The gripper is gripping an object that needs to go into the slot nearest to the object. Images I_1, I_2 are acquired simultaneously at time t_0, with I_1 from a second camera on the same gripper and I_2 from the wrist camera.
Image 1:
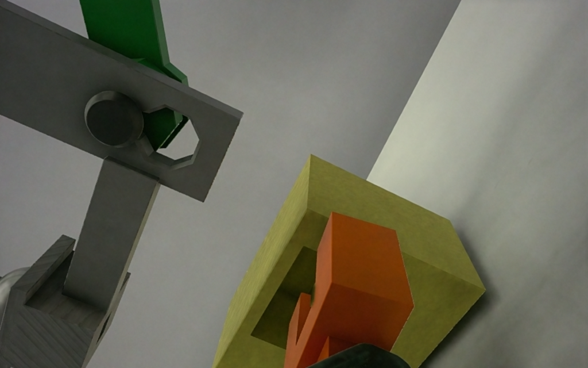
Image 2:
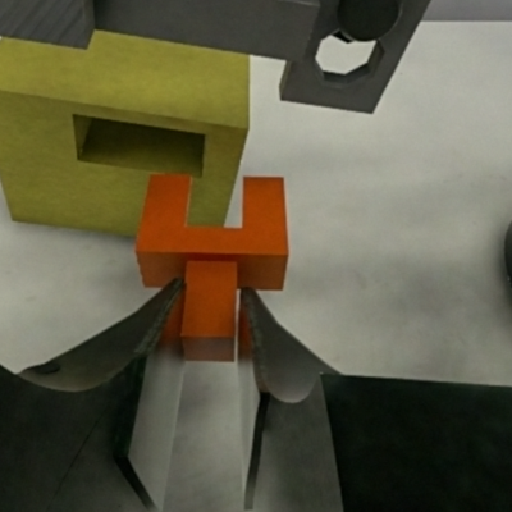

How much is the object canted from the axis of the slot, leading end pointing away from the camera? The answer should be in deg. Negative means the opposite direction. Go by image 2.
+1
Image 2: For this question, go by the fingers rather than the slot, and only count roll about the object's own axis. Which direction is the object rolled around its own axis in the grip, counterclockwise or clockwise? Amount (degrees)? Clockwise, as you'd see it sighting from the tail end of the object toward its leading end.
counterclockwise, 1 degree
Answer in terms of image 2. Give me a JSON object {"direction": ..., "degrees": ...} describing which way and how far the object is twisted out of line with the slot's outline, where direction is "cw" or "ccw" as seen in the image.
{"direction": "ccw", "degrees": 10}
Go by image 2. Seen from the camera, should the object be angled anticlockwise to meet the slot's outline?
No
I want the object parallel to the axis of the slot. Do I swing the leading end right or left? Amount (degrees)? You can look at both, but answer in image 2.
0 degrees
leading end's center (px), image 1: [339, 279]
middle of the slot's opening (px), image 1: [302, 304]
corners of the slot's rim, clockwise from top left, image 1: [303, 245], [360, 270], [301, 356], [250, 335]
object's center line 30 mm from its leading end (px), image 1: [340, 348]
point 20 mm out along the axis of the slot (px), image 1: [299, 341]
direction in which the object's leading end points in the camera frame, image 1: [0.08, -0.42, 0.90]
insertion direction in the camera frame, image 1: [0.06, -0.43, 0.90]
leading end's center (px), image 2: [217, 195]
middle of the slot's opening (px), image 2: [140, 148]
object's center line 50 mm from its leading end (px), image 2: [209, 312]
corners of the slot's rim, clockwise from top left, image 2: [72, 113], [208, 134], [201, 178], [77, 161]
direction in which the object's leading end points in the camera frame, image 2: [0.03, -0.76, 0.65]
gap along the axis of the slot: 0.020 m
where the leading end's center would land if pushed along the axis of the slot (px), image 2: [219, 158]
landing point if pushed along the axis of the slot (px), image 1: [337, 245]
